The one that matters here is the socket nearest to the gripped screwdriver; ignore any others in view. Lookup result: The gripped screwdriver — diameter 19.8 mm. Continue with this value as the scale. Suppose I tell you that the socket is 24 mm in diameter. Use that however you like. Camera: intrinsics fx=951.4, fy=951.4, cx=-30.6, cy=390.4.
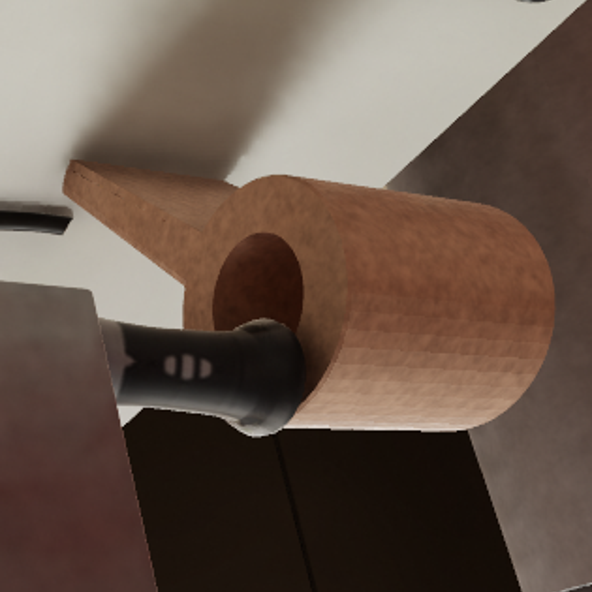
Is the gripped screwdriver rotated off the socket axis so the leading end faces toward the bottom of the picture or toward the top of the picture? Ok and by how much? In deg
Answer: 2° down
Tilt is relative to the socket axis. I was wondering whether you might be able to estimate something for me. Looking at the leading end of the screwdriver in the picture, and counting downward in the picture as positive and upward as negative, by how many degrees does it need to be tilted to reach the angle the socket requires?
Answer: -2°
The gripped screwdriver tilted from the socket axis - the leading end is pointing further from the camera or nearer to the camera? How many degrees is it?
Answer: 1° nearer
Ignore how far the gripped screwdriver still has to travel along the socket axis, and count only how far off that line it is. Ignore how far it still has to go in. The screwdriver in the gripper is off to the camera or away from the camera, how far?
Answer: To the camera, 7.1 mm.
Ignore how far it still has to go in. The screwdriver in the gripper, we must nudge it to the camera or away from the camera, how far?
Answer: Away from the camera, 7.1 mm.
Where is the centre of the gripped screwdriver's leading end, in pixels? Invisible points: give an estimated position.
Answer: (271, 378)
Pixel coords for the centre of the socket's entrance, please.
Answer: (255, 301)
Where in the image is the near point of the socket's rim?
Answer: (303, 302)
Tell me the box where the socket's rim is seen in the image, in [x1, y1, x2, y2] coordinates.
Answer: [212, 232, 303, 369]
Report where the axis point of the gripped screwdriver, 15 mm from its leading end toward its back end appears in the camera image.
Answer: (197, 371)
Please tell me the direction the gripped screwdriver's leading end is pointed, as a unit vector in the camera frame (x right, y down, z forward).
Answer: [0.93, 0.07, 0.37]
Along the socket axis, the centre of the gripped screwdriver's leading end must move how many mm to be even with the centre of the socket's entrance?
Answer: 0.8 mm
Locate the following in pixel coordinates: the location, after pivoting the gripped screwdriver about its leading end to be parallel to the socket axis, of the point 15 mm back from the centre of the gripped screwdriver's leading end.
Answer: (198, 375)
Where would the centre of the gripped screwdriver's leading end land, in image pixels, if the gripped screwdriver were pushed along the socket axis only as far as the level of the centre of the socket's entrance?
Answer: (275, 378)
